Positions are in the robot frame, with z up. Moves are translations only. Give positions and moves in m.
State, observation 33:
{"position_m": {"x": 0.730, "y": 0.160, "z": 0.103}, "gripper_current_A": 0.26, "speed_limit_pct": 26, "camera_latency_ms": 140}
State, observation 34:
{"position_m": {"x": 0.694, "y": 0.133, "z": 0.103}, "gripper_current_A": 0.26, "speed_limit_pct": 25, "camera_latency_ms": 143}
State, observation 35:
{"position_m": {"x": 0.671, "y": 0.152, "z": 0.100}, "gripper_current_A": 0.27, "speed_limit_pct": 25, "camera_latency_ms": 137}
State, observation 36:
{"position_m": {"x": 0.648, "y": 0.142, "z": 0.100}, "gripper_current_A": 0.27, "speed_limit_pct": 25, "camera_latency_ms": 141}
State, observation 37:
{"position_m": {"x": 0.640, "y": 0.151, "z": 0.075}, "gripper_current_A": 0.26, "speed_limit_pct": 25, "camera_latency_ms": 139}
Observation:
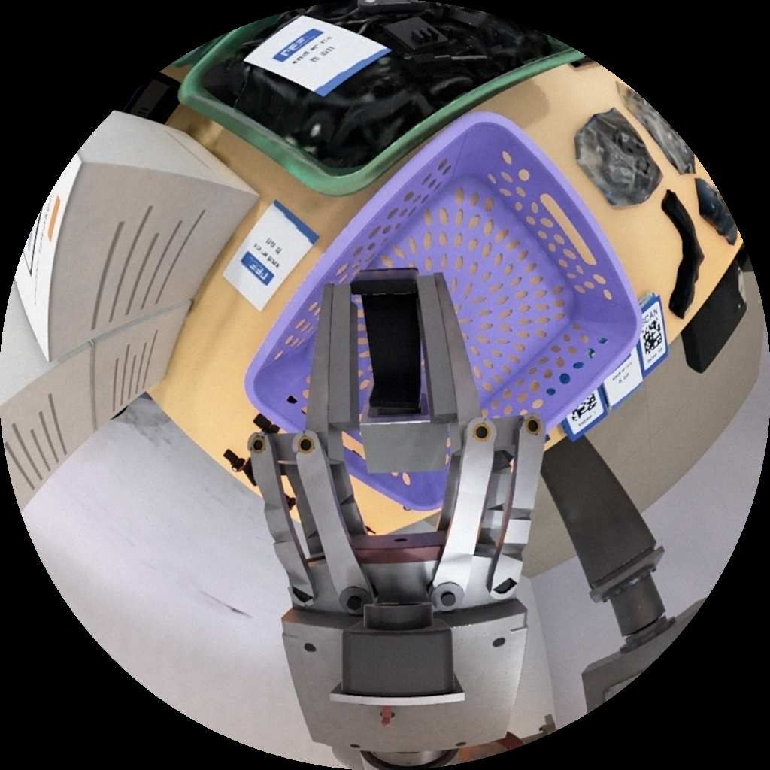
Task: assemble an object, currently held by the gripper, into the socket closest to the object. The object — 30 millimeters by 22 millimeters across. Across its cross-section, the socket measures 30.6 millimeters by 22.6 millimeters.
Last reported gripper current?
0.26 A
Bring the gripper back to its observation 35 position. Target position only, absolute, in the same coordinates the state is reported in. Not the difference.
{"x": 0.671, "y": 0.152, "z": 0.100}
